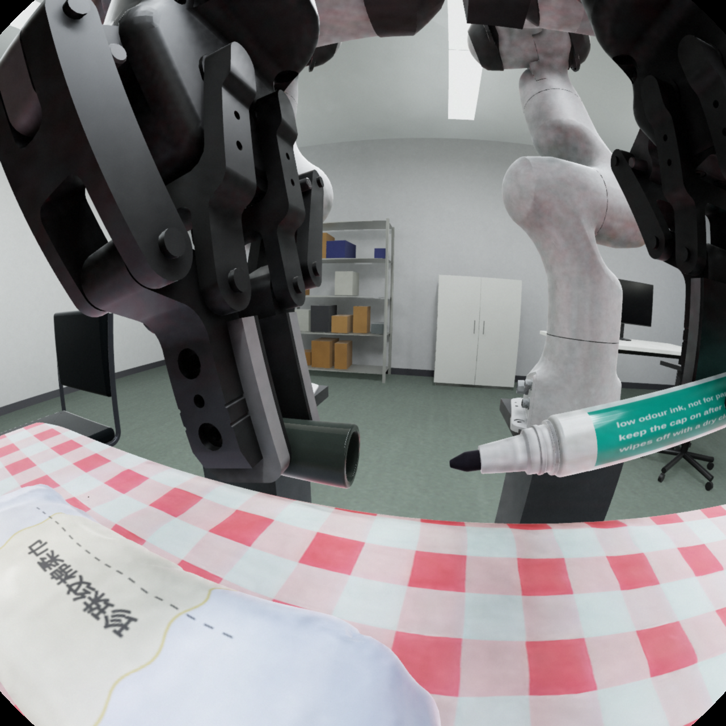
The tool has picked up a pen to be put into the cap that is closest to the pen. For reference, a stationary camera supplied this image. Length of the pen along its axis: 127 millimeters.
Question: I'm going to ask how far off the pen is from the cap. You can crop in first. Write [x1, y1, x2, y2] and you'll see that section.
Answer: [290, 330, 550, 590]
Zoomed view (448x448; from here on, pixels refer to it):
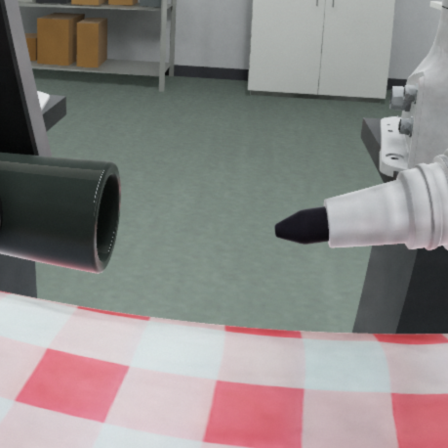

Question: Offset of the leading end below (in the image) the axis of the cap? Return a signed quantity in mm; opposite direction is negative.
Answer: -0.6

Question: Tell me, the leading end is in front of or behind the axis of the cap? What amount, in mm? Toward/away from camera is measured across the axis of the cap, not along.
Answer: Behind, 1.9 mm

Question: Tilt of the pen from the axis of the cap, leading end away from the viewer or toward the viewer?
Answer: Away

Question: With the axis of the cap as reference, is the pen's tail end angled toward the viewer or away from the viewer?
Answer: Toward

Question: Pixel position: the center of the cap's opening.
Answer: (108, 217)

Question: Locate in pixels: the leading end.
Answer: (275, 230)

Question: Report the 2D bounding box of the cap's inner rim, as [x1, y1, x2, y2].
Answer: [96, 174, 118, 261]

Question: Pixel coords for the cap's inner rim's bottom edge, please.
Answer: (102, 261)

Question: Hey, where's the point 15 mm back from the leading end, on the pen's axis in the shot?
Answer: (377, 215)

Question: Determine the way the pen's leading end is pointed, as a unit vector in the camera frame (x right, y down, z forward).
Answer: [-0.96, 0.15, 0.23]

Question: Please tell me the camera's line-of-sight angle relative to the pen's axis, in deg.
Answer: 89°

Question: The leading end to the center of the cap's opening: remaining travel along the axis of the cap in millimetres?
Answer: 23.9 mm

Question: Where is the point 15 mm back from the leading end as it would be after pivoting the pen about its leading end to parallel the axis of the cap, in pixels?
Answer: (376, 236)

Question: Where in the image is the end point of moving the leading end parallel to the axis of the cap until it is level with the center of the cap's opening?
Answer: (111, 214)
